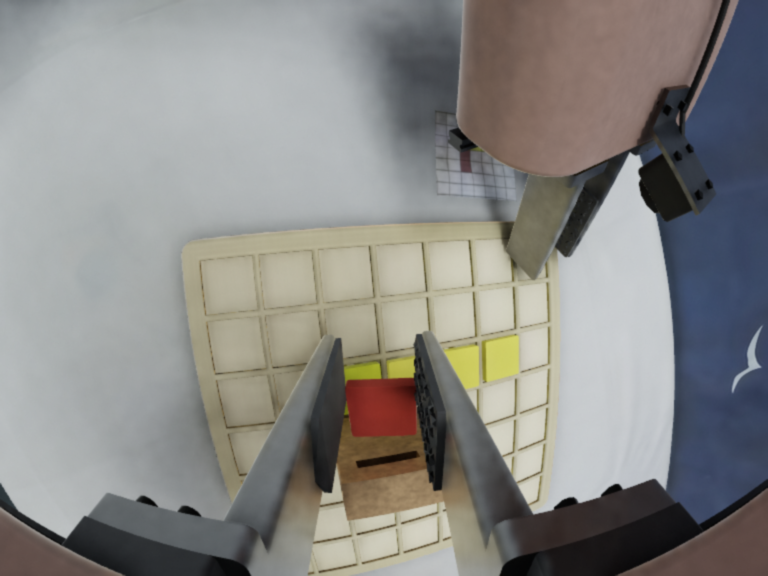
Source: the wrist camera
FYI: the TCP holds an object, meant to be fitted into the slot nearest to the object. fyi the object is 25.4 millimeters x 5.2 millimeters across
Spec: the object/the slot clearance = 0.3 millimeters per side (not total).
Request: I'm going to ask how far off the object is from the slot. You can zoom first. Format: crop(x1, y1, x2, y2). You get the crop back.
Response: crop(310, 350, 460, 500)
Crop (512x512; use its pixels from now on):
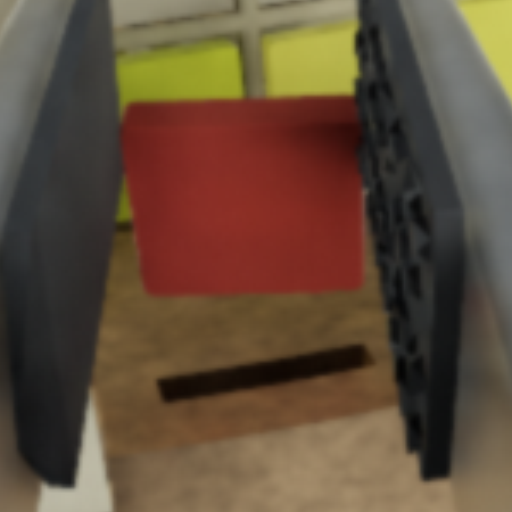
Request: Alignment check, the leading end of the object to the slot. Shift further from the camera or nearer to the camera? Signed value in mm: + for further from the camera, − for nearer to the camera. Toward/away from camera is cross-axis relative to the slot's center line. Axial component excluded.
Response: -0.2
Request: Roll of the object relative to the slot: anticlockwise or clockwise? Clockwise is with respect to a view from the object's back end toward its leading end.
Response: Clockwise
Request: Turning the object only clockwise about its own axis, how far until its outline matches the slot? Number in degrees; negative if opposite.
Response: -14
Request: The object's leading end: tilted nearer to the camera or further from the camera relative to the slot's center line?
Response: Further
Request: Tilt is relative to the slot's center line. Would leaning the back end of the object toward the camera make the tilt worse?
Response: Yes
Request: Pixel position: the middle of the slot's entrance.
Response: [266, 373]
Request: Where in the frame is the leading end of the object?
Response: [254, 280]
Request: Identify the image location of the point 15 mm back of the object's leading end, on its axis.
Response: [246, 186]
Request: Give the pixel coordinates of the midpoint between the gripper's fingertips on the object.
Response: [237, 58]
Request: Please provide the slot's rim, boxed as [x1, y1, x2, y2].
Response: [155, 343, 377, 403]
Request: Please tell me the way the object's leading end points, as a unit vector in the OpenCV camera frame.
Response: [0.06, 0.92, 0.38]
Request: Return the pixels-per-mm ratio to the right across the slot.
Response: 8.3
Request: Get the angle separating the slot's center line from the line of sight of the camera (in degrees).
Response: 59
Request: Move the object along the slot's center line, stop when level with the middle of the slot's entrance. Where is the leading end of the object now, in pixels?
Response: [262, 373]
